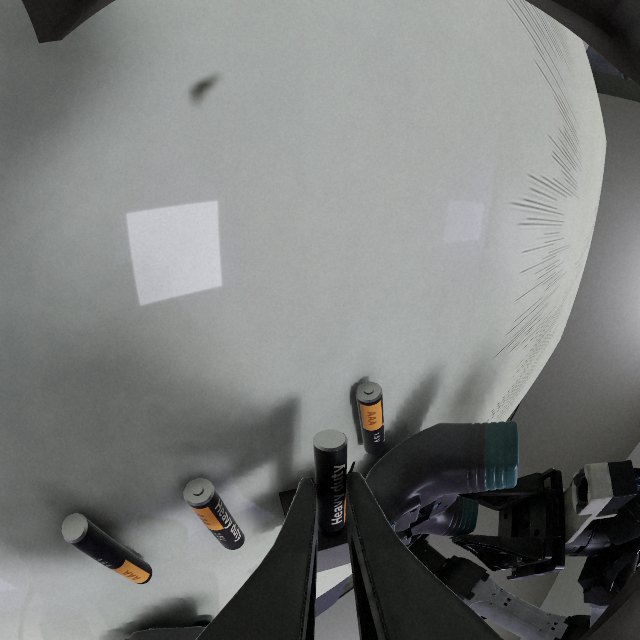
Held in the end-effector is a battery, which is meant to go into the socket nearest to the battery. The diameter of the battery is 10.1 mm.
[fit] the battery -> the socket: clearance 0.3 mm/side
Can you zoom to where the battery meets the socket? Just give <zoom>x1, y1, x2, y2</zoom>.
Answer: <zoom>280, 450, 400, 570</zoom>
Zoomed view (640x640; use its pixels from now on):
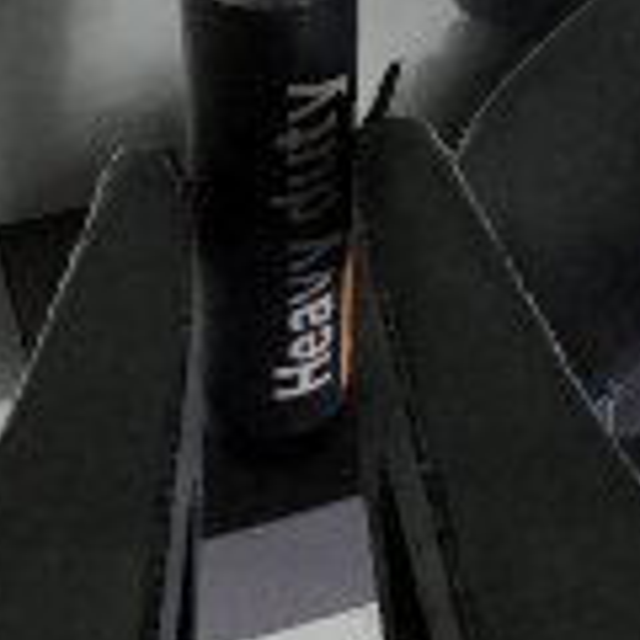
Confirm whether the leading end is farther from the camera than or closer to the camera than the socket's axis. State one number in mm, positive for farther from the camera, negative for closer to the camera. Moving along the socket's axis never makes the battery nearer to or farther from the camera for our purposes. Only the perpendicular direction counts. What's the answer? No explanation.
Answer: 0
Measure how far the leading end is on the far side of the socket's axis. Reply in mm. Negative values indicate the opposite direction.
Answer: 0
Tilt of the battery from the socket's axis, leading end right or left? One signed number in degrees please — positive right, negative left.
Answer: 1
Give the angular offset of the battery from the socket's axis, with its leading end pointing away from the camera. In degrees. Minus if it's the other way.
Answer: -12
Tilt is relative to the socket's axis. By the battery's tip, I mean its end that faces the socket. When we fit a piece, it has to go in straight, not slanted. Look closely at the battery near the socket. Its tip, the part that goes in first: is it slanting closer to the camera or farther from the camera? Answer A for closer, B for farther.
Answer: A
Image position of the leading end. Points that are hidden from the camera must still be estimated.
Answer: [275, 392]
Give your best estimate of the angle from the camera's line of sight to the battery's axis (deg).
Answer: 34°
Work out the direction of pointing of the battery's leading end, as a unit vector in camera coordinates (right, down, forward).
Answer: [0.03, 0.95, 0.32]
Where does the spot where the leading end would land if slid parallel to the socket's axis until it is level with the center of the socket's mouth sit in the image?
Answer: [275, 398]
